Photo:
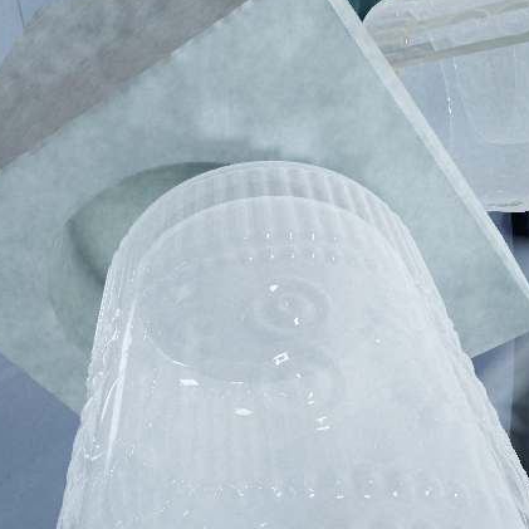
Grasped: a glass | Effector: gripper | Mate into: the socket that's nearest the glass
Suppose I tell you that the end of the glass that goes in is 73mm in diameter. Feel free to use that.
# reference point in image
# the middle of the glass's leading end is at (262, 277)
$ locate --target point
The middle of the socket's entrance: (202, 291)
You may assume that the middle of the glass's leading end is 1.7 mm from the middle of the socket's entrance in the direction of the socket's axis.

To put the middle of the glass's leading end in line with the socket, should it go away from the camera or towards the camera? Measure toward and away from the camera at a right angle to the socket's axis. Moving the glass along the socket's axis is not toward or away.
away
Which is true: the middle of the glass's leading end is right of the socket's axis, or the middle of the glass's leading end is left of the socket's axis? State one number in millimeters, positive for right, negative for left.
14.3
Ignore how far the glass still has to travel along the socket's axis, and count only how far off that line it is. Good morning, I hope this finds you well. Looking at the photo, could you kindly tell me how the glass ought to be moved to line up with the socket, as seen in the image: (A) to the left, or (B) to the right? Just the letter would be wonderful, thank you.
A
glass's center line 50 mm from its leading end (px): (286, 479)
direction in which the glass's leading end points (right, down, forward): [-0.06, -0.52, 0.85]
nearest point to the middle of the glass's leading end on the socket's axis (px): (202, 296)
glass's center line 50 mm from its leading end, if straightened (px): (276, 474)
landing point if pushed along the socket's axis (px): (262, 272)
